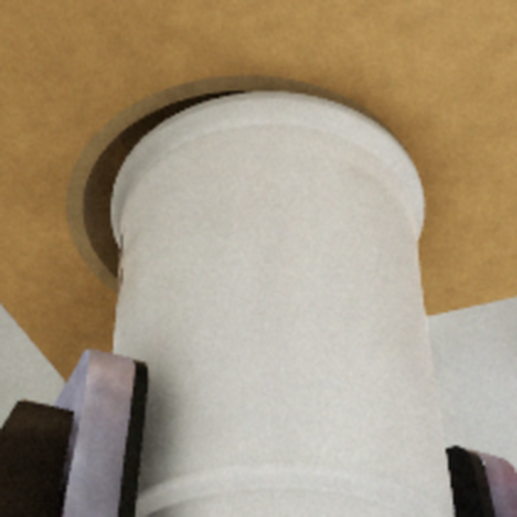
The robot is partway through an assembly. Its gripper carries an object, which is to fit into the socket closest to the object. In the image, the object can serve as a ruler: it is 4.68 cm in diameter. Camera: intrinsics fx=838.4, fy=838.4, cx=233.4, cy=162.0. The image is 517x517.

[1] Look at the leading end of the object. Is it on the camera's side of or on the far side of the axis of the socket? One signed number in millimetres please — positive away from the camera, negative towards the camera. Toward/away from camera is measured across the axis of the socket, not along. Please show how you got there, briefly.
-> Leading end at x=266, y=212, socket at x=243, y=219
Gap along the axis ≈ 0.7 mm
Pushed straight in, it lands at x=266, y=209
Its miss has a component of 9.2 px towards the camera
Scale that way ≈ 4.63 px/mm
Offset = 9.2 / 4.63 = 2.0 mm
Answer: -2.0

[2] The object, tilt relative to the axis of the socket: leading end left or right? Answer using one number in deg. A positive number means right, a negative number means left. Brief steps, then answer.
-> Leading end at x=266, y=212
30 mm back along its center line: x=271, y=380
If it were straight, that would be at x=277, y=380
The difference has a component of 6.1 px left
At about 7.98 px/mm, that's 6.1 / 7.98 = 0.8 mm
Its back end leans asin(0.8 / 30) = 2° that way, so its leading end points right
Answer: 2
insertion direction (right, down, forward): [-0.01, -0.66, 0.75]
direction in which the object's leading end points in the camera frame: [0.01, -0.66, 0.75]
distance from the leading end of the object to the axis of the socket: 4.1 mm
